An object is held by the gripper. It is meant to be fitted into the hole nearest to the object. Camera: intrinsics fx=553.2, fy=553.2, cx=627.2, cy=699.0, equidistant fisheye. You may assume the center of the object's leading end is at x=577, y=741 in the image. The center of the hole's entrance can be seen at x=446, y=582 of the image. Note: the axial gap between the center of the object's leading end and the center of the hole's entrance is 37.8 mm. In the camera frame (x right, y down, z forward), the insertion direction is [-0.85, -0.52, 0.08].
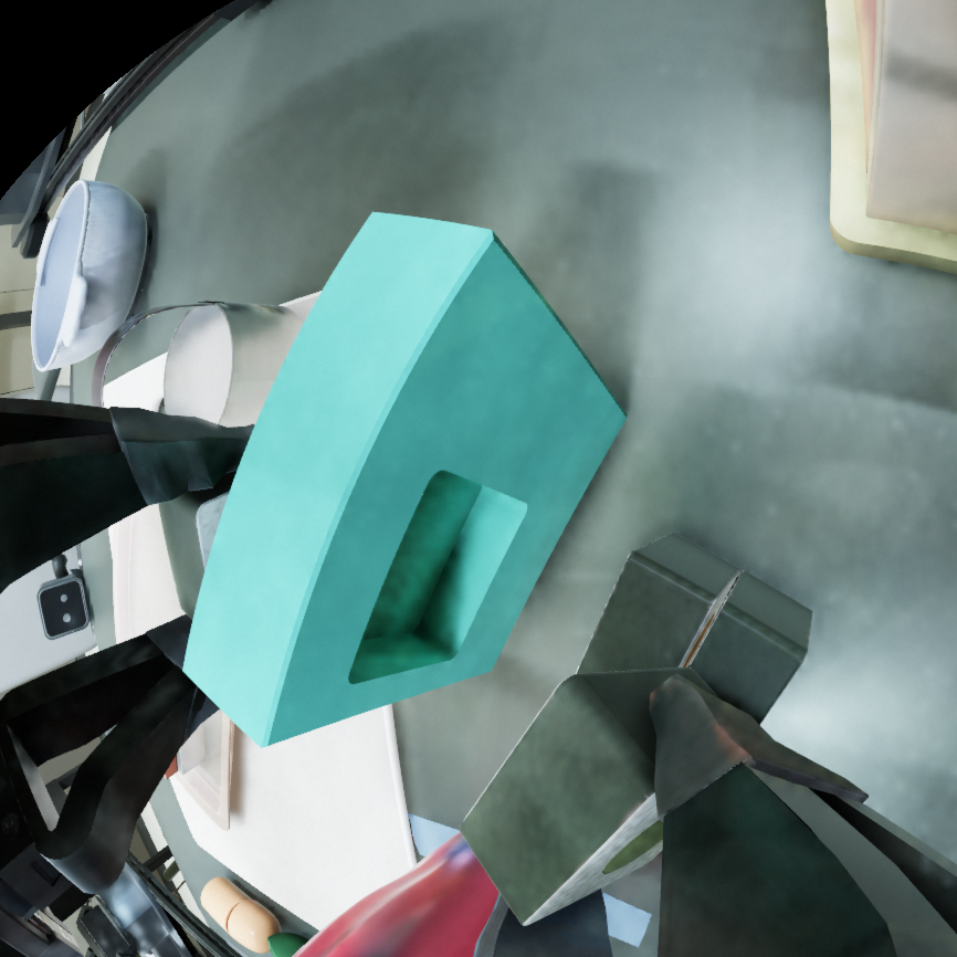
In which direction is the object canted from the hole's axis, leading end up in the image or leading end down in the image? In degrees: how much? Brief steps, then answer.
Leading end at x=577, y=741
20 mm back along its center line: x=647, y=832
If it were straight, that would be at x=676, y=801
The difference has a component of 37.6 px down in the image
At about 5.95 px/mm, that's 37.6 / 5.95 = 6.3 mm
Its rear end leans asin(6.3 / 20) = 18° that way, so its leading end points up in the image
Final answer: Up, 18°
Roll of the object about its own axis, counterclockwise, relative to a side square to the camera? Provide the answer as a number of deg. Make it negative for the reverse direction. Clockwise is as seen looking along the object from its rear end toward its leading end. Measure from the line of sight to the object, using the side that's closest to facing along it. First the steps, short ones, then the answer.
Across its leading end, its midline runs from x=527, y=804 to x=639, y=663
Square to the camera, that would run from x=493, y=804 to x=661, y=677
So it's rolled about 36° counterclockwise
Final answer: 36
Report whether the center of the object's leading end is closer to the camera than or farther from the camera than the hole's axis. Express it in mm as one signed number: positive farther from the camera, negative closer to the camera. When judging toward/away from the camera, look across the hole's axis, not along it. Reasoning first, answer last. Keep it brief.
Leading end at x=577, y=741, hole at x=446, y=582
Gap along the axis ≈ 37.8 mm
Pushed straight in, it lands at x=410, y=633
Its miss has a component of 3.2 px closer to the camera
Scale that way ≈ 2.35 px/mm
Offset = 3.2 / 2.35 = 1.4 mm
Final answer: -1.4
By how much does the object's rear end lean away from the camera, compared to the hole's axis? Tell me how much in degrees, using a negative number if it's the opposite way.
-17
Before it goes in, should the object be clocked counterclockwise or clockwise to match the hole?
clockwise
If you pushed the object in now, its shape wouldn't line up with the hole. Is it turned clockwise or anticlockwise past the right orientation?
It's turned anticlockwise past it.
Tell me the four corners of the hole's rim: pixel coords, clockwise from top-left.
x=436, y=467, x=531, y=504, x=455, y=658, x=344, y=686
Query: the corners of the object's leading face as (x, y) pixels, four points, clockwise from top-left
x=560, y=664, x=693, y=663, x=587, y=787, x=451, y=824
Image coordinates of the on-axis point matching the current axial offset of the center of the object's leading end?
x=613, y=683
